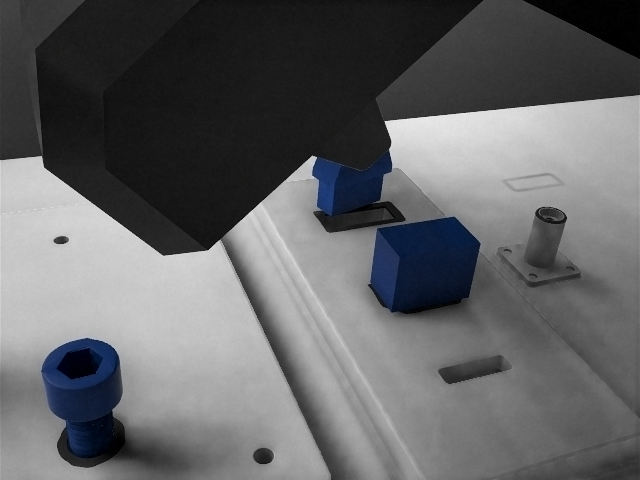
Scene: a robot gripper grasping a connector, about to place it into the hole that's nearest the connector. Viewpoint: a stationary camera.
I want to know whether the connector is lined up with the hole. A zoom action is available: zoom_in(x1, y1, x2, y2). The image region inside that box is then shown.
zoom_in(260, 100, 430, 270)
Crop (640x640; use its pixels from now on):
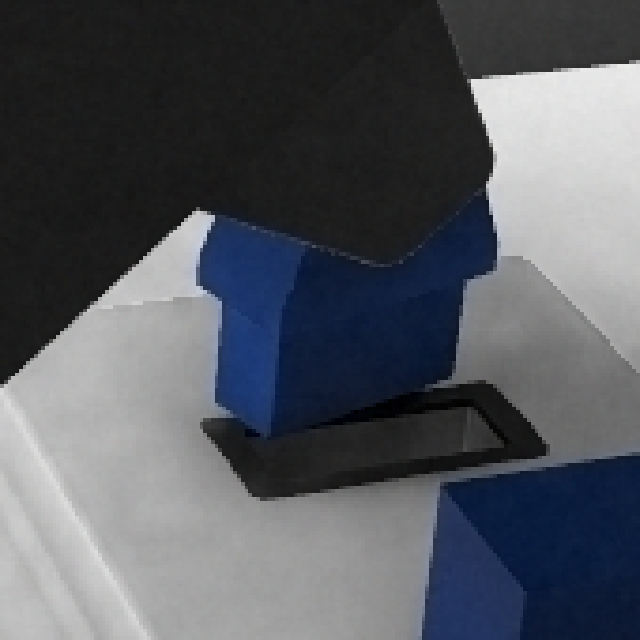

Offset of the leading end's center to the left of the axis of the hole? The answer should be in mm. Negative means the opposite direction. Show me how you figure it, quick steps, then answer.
Leading end at [335, 388], hole at [377, 437]
Gap along the axis ≈ 2.7 mm
Pushed straight in, it lands at [332, 418]
Its miss has a component of 47.1 px to the left
Scale that way ≈ 13.2 px/mm
Offset = 47.1 / 13.2 = 3.6 mm
Answer: 3.6

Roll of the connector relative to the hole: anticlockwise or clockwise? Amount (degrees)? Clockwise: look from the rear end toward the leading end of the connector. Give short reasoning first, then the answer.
Across its leading end, its midline runs from [241, 420] to [424, 358]
Matched to the hole, that would run from [222, 402] to [444, 375]
So it's rolled about 17° anticlockwise
Answer: 17° anticlockwise

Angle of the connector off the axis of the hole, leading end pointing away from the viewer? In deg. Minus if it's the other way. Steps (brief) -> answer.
Leading end at [335, 388]
10 mm back along its center line: [348, 271]
If it were straight, that would be at [346, 271]
The difference has a component of 0.8 px away from the viewer
At about 6.35 px/mm, that's 0.8 / 6.35 = 0.1 mm
Its rear end leans asin(0.1 / 10) = 1° that way, so its leading end points toward the viewer
Answer: -1

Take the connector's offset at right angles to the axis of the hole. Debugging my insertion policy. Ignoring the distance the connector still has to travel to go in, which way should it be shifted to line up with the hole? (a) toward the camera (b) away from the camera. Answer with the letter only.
a

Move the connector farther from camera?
No
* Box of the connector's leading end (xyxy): [213, 340, 453, 440]
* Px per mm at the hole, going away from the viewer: 6.8
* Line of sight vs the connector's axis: 61°
